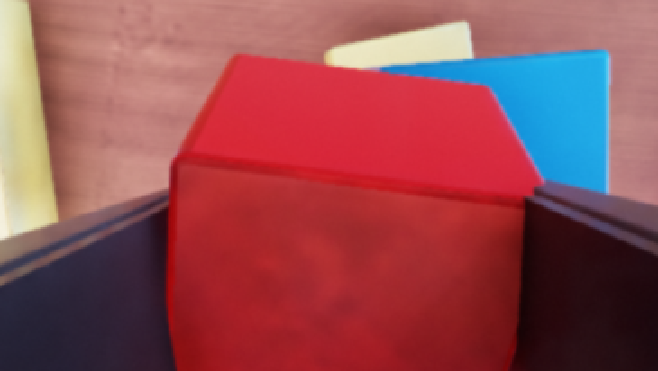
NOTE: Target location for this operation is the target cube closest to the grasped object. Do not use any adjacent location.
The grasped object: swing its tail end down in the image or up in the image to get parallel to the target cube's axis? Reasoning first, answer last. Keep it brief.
Leading end at [344, 190]
20 mm back along its center line: [346, 280]
If it were straight, that would be at [358, 225]
The difference has a component of 56.6 px down in the image
At about 10.44 px/mm, that's 56.6 / 10.44 = 5.4 mm
Its tail end leans asin(5.4 / 20) = 16° that way, so its leading end points up in the image
So: Up
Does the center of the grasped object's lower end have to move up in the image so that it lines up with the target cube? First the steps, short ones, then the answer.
Leading end at [344, 190], target cube at [498, 172]
Gap along the axis ≈ 5.1 mm
Pushed straight on, it lands at [342, 184]
Its miss has a component of 10.6 px down in the image
Scale that way ≈ 7.84 px/mm
Offset = 10.6 / 7.84 = 1.4 mm
So: Yes
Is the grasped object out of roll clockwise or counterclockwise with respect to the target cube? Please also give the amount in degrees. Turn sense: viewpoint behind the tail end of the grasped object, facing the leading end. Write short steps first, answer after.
Across its leading end, its midline runs from [221, 175] to [465, 206]
Matched to the target cube, that would run from [222, 198] to [468, 183]
So it's rolled about 12° clockwise
So: Clockwise, 12°
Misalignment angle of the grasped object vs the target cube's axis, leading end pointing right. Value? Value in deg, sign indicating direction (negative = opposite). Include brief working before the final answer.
Leading end at [344, 190]
20 mm back along its center line: [346, 280]
If it were straight, that would be at [358, 225]
The difference has a component of 11.2 px left
At about 10.75 px/mm, that's 11.2 / 10.75 = 1.0 mm
Its tail end leans asin(1.0 / 20) = 3° that way, so its leading end points right
So: 3
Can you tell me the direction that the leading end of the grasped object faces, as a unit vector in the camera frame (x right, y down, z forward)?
[0.01, -0.46, 0.89]
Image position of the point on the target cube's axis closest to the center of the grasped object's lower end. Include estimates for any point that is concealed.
[510, 178]
